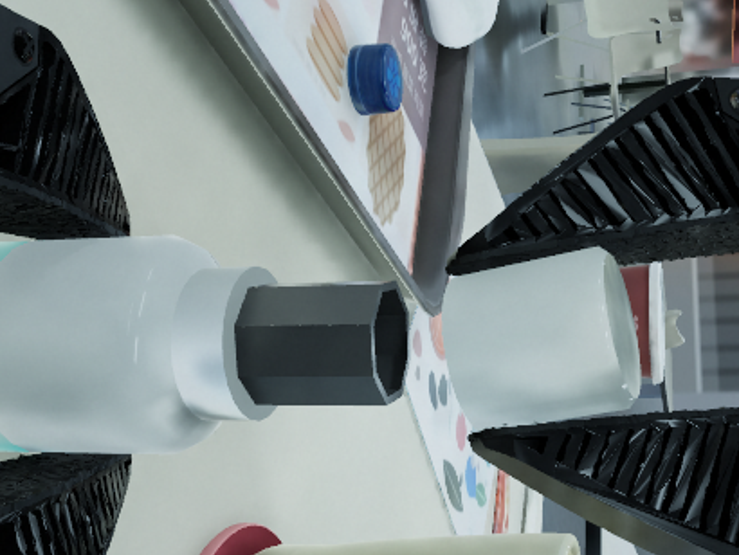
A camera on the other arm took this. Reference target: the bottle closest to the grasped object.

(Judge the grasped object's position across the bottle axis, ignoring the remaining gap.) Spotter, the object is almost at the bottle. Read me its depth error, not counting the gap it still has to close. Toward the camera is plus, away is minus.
-6.0 mm

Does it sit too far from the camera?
Yes.

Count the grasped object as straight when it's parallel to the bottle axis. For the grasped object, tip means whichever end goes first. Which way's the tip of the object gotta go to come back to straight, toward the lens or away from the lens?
Toward

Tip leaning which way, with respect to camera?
Away from the camera.

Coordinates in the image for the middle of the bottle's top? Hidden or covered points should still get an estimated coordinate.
[391, 342]

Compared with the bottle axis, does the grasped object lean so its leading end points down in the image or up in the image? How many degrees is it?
Down, 10°

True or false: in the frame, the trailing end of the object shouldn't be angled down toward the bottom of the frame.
False

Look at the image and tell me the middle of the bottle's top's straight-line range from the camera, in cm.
16.6 cm

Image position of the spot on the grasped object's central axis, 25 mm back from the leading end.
[614, 327]

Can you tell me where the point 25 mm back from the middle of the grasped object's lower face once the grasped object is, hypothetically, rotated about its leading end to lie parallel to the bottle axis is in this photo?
[618, 352]

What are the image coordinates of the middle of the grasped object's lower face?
[472, 353]

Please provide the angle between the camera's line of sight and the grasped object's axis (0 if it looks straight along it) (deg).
72°

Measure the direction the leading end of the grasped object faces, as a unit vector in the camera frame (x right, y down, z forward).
[-0.93, 0.19, 0.31]

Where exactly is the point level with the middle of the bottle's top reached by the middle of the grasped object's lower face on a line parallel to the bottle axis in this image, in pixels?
[402, 354]
